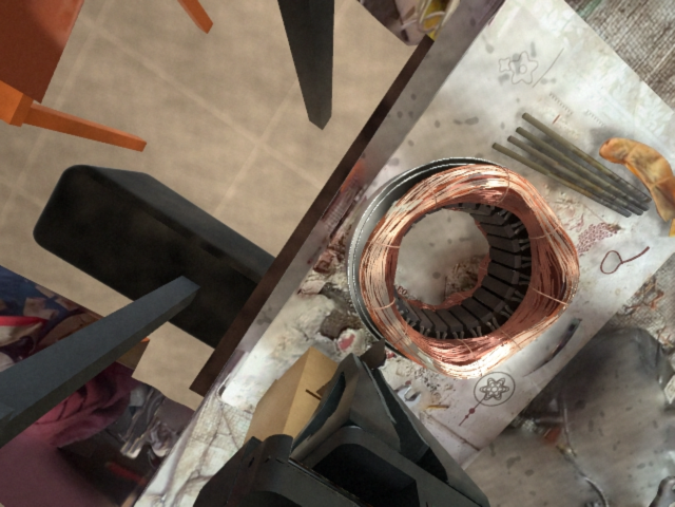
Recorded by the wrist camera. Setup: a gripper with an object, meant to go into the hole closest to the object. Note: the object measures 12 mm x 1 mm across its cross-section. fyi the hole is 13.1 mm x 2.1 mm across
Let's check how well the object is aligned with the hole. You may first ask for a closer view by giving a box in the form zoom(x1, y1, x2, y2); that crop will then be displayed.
zoom(270, 340, 380, 450)
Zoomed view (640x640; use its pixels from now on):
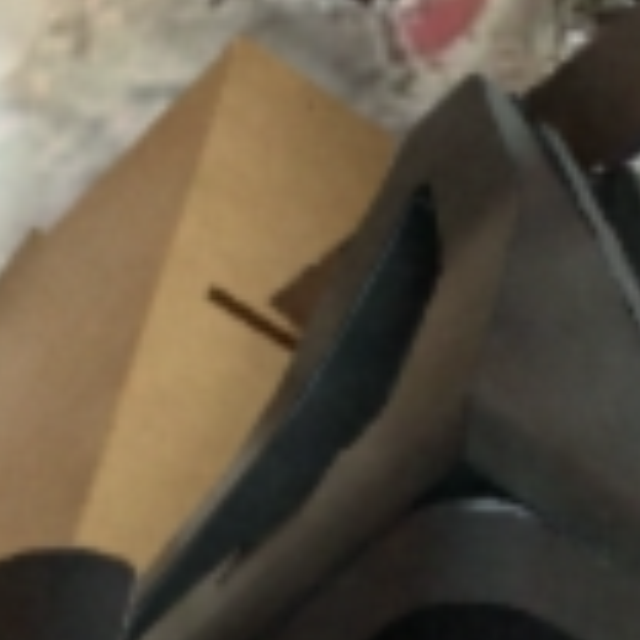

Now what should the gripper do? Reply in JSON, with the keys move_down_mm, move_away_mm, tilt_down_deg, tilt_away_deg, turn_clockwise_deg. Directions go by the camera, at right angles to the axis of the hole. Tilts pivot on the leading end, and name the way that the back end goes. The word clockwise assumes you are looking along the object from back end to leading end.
{"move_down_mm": -5.0, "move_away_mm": 0.3, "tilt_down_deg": 0, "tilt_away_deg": 1, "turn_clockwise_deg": -9}

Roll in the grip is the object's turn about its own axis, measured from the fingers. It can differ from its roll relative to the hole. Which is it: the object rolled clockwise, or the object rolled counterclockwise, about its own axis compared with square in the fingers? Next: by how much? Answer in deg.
Clockwise, 10°
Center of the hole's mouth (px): (255, 321)
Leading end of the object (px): (310, 335)
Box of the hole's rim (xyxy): [206, 282, 304, 359]
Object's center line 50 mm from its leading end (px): (600, 86)
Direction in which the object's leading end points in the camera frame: [-0.58, 0.69, 0.42]
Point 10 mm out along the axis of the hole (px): (306, 276)
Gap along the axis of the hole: 6 mm
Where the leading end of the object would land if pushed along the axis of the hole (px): (281, 360)
